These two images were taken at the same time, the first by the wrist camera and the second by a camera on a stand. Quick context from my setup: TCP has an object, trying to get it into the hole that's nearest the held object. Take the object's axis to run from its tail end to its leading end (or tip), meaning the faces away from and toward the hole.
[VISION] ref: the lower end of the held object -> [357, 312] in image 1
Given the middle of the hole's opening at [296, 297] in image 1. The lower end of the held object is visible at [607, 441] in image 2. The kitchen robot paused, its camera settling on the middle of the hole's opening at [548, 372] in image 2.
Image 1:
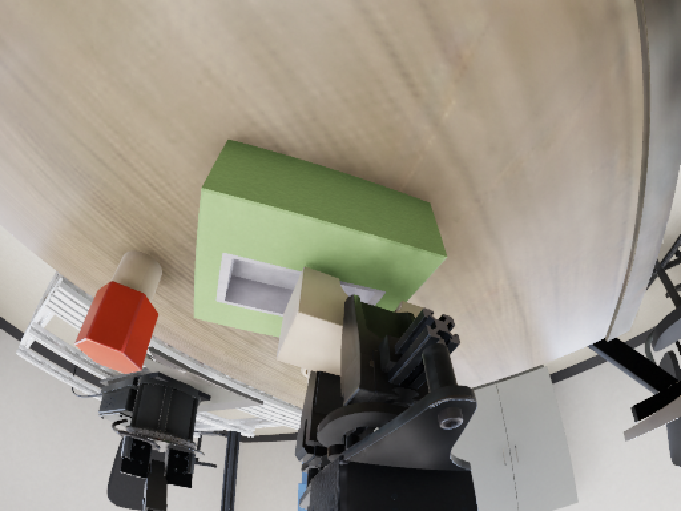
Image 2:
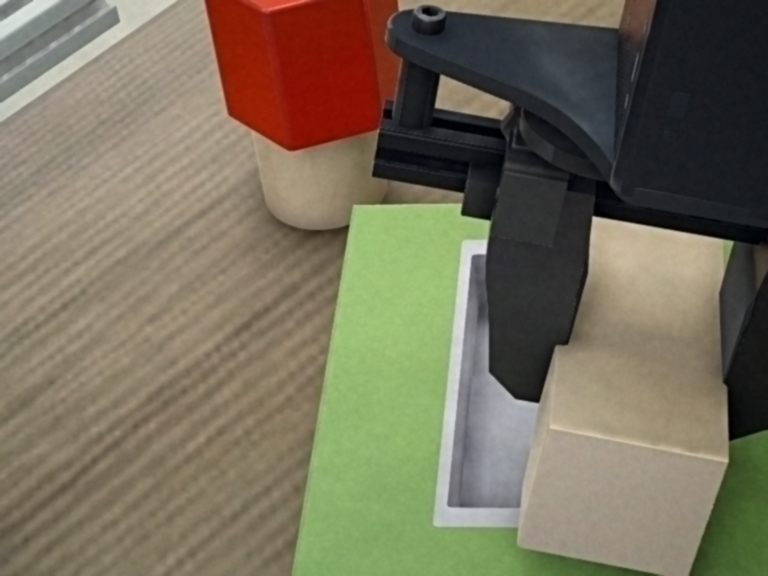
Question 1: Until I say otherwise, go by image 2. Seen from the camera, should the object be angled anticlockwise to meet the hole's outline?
Yes
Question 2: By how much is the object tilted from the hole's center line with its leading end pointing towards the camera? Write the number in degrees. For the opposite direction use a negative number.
+5.9
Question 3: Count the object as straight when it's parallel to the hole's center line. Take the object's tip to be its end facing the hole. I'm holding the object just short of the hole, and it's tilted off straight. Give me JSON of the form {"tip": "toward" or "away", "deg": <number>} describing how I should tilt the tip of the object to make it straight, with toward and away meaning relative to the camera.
{"tip": "away", "deg": 5.9}
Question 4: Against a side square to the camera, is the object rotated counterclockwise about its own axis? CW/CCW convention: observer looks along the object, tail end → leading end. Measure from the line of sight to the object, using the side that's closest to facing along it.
Yes
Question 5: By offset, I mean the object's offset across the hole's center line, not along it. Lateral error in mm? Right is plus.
10.4 mm
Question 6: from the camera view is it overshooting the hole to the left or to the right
to the right
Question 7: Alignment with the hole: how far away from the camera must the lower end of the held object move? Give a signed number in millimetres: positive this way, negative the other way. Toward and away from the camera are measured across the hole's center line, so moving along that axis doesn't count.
+27.4
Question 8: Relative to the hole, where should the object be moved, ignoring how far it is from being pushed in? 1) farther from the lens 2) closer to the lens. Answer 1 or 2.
1
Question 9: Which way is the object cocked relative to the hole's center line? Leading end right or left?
Left
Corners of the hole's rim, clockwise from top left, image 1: [232, 258], [375, 292], [348, 327], [224, 300]
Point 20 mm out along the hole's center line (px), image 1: [293, 333]
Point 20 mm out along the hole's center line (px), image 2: [543, 300]
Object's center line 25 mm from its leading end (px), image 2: [638, 337]
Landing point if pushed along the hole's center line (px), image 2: [609, 476]
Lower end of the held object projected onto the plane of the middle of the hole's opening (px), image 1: [356, 295]
